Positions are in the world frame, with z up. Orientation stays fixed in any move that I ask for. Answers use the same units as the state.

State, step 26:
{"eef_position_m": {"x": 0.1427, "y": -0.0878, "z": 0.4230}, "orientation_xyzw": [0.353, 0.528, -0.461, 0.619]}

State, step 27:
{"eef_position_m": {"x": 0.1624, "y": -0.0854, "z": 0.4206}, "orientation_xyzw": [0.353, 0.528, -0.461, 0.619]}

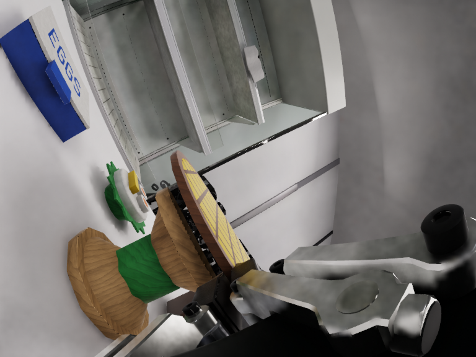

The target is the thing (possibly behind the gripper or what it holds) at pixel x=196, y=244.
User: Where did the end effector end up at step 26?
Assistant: {"x": 0.1427, "y": -0.0878, "z": 0.4230}
